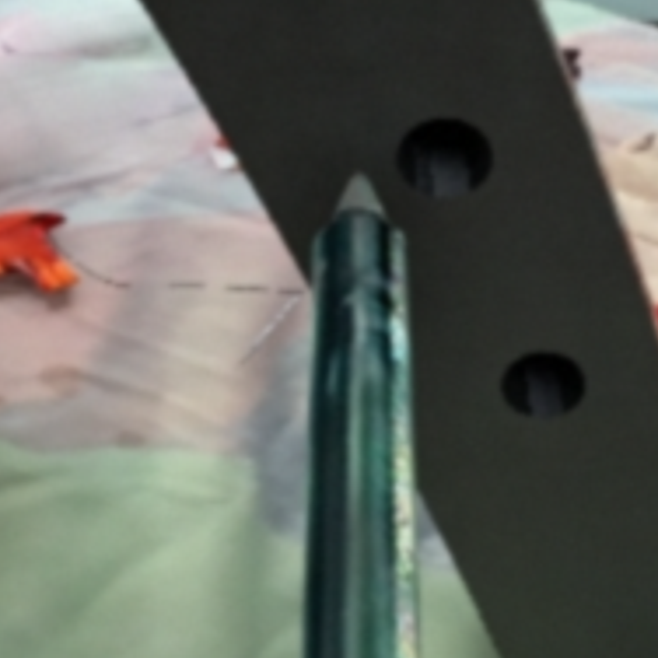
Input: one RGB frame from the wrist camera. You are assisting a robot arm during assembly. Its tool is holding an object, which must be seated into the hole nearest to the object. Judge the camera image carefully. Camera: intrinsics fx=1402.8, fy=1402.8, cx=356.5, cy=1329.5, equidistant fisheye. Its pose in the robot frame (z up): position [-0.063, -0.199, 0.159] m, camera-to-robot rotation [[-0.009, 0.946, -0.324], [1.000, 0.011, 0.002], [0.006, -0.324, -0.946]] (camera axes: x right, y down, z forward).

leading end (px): (359, 173)
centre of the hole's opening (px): (444, 158)
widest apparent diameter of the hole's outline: 98 px
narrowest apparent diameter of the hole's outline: 79 px
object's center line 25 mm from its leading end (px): (359, 308)
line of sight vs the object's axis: 31.9°
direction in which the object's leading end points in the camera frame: [0.00, -0.98, 0.19]
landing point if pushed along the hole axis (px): (359, 154)
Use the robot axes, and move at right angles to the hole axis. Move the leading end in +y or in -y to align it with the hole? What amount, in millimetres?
8.8 mm +y
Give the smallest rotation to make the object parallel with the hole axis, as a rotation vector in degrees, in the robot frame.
[0, -8, -1]
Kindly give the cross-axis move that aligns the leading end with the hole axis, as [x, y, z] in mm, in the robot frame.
[0.0, 8.8, -0.3]
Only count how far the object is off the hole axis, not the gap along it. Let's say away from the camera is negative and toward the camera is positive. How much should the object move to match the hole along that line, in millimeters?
-0.8 mm
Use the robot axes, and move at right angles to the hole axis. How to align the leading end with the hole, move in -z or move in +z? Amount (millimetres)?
0.3 mm -z
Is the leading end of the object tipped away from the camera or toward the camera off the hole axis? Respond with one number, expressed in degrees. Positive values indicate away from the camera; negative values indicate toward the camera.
-8.1
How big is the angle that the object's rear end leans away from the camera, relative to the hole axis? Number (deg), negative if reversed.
+8.1
